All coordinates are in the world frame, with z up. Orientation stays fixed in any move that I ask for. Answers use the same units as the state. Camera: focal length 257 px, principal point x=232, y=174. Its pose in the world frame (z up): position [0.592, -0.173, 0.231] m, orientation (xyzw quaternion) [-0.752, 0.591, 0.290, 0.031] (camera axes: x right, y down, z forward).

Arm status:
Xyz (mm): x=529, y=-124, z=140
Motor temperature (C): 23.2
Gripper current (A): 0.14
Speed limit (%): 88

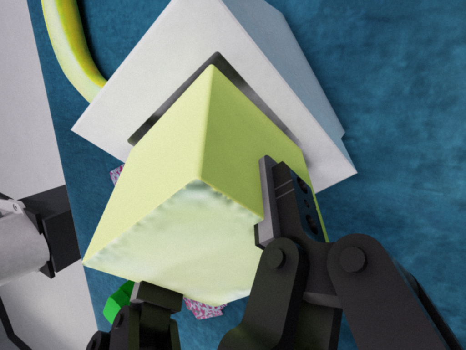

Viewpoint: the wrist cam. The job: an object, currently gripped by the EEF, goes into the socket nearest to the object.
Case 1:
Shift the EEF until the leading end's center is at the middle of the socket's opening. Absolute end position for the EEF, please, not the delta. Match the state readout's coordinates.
x=532, y=-124, z=141

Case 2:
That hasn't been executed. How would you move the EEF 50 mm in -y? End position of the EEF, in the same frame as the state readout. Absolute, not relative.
x=529, y=-174, z=140
